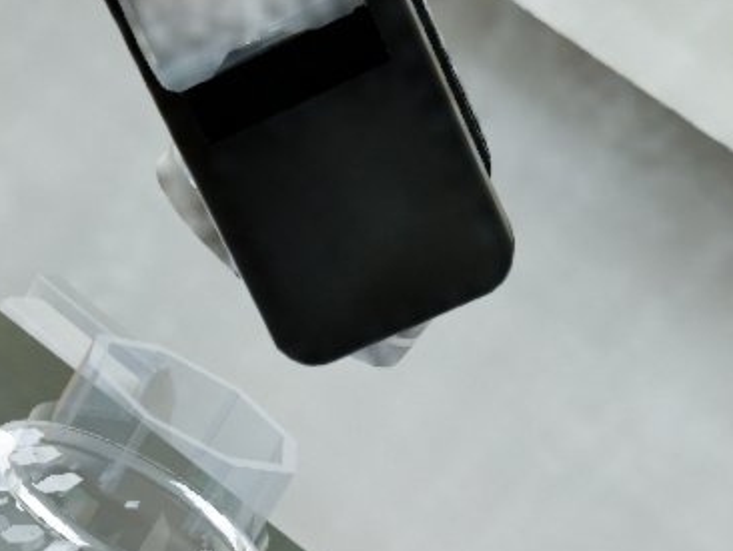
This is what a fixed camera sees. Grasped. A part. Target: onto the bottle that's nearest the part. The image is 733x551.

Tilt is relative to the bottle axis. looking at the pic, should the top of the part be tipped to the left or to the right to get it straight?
left
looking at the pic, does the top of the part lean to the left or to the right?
right
